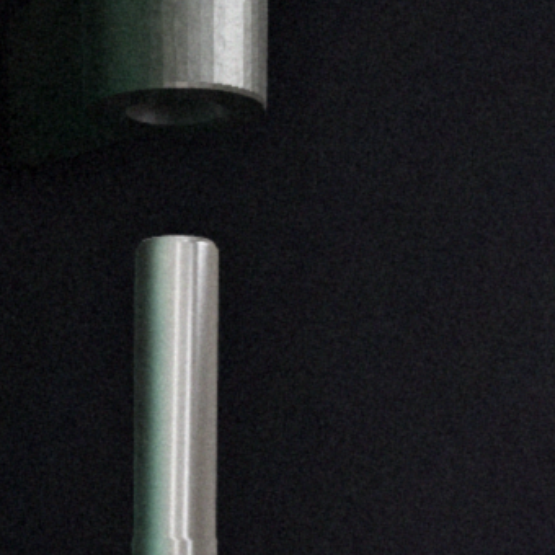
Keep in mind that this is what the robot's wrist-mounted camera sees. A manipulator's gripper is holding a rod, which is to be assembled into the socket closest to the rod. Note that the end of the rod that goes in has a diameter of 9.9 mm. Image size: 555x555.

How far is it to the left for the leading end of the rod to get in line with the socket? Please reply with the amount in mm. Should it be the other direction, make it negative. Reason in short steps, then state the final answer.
Leading end at [177, 243], socket at [174, 112]
Gap along the axis ≈ 15.6 mm
Pushed straight in, it lands at [176, 104]
Its miss has a component of 1.8 px to the right
Scale that way ≈ 8.47 px/mm
Offset = 1.8 / 8.47 = 0.2 mm
Answer: 0.2
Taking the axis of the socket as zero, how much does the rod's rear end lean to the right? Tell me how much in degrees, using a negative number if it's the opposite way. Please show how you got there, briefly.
Leading end at [177, 243]
30 mm back along its center line: [175, 497]
If it were straight, that would be at [177, 496]
The difference has a component of 2.8 px to the left
At about 8.23 px/mm, that's 2.8 / 8.23 = 0.3 mm
Its rear end leans asin(0.3 / 30) = 1° that way, so its leading end points to the right
Answer: -1
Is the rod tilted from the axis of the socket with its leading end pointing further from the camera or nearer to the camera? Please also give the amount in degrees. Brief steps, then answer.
If it were straight, the rod would be seen about 82° from end-on
It's seen about 78° from end-on
Its rear end leans 82 - 78 = 4° nearer to the camera, so its leading end points further from the camera
Answer: 4° further
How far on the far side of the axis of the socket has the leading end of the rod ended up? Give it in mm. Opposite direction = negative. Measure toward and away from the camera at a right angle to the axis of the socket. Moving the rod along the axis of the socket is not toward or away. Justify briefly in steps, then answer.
Leading end at [177, 243], socket at [174, 112]
Gap along the axis ≈ 15.6 mm
Pushed straight in, it lands at [176, 104]
Its miss has a component of 7.8 px nearer to the camera
Scale that way ≈ 2.21 px/mm
Offset = 7.8 / 2.21 = 3.5 mm
Answer: -3.5
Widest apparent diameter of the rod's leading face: 84 px
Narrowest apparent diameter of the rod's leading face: 19 px
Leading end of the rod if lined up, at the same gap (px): [175, 247]
